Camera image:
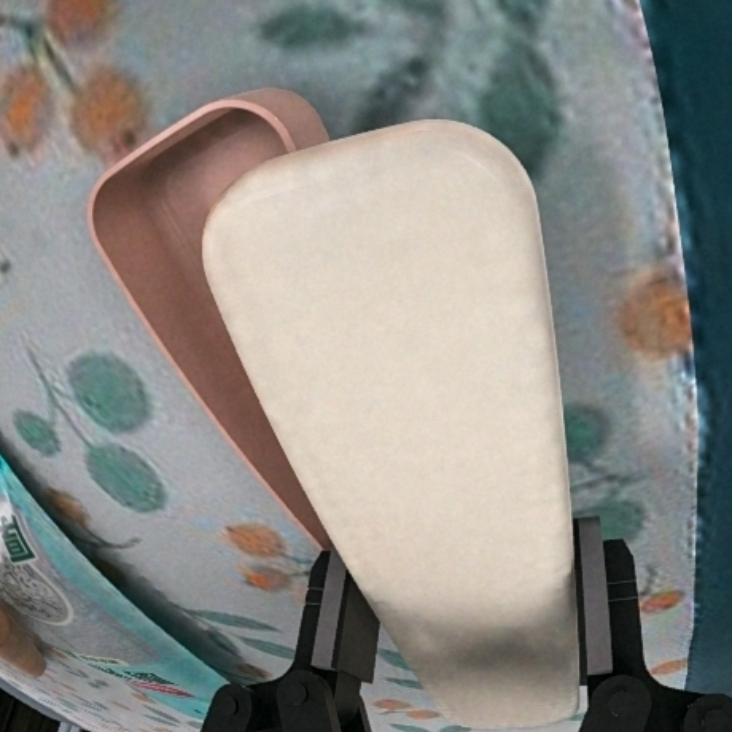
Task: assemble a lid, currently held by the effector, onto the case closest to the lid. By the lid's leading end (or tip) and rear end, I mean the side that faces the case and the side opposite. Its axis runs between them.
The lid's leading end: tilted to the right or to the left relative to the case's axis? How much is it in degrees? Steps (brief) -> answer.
Leading end at x=468, y=577
10 mm back along its center line: x=466, y=611
If it were straight, that would be at x=468, y=612
The difference has a component of 2.8 px to the left
At about 4.28 px/mm, that's 2.8 / 4.28 = 0.7 mm
Its rear end leans asin(0.7 / 10) = 4° that way, so its leading end points to the right
So: Right, 4 deg
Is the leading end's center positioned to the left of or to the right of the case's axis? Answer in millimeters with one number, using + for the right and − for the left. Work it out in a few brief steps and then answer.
Leading end at x=468, y=577, case at x=383, y=522
Gap along the axis ≈ 8.9 mm
Pushed straight on, it lands at x=467, y=547
Its miss has a component of 85.1 px to the right
Scale that way ≈ 4.02 px/mm
Offset = 85.1 / 4.02 = 21.2 mm
So: 21.2
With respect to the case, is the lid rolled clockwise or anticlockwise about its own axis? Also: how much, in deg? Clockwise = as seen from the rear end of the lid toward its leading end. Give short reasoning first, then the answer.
Across its leading end, its midline runs from x=368, y=581 to x=574, y=567
Matched to the case, that would run from x=373, y=588 to x=573, y=558
So it's rolled about 8° clockwise
So: Clockwise, 8 deg
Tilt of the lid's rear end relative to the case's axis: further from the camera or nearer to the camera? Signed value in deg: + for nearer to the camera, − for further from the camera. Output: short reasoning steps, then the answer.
Leading end at x=468, y=577
10 mm back along its center line: x=466, y=611
If it were straight, that would be at x=468, y=612
The difference has a component of 1.0 px nearer to the camera
At about 1.95 px/mm, that's 1.0 / 1.95 = 0.5 mm
Its rear end leans asin(0.5 / 10) = 3° that way, so its leading end points further from the camera
So: 3
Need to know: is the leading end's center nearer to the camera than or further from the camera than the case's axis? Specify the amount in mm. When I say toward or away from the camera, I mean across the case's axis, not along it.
Further, 9.2 mm
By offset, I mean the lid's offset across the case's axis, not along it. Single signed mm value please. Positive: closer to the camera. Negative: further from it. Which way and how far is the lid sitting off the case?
-9.2
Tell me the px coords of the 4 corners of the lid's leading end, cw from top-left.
x=191, y=186, x=520, y=101, x=580, y=706, x=449, y=713
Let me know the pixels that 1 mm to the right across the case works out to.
4.1
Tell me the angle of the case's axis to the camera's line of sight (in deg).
53 deg
